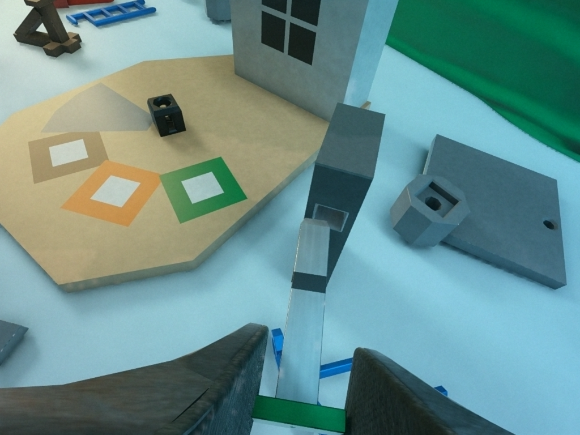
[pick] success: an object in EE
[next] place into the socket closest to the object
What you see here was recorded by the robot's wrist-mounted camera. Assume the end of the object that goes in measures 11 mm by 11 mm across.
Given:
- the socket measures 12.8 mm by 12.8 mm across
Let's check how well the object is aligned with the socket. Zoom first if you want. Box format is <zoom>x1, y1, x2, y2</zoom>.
<zoom>190, 150, 370, 330</zoom>
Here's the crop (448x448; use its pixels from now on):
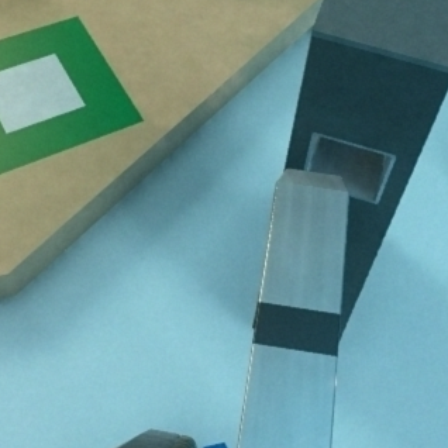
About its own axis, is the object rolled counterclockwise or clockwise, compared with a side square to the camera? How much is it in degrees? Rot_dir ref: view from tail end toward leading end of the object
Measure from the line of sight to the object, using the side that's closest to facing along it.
clockwise, 3 degrees
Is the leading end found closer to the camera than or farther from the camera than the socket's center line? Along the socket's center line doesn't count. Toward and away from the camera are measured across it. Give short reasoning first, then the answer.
Leading end at (310, 186), socket at (346, 169)
Gap along the axis ≈ 9.3 mm
Pushed straight in, it lands at (324, 143)
Its miss has a component of 18.7 px closer to the camera
Scale that way ≈ 3.82 px/mm
Offset = 18.7 / 3.82 = 4.9 mm
So: closer
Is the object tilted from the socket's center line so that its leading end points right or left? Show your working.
Leading end at (310, 186)
30 mm back along its center line: (290, 367)
If it were straight, that would be at (255, 360)
The difference has a component of 35.4 px right
At about 7.59 px/mm, that's 35.4 / 7.59 = 4.7 mm
Its tail end leans asin(4.7 / 30) = 9° that way, so its leading end points left
So: left
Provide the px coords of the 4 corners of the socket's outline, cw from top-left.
(315, 135), (392, 157), (375, 201), (304, 180)
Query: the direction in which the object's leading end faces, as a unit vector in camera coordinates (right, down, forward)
[0.14, -0.78, 0.61]
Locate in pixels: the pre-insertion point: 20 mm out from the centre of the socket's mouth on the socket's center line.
(318, 268)
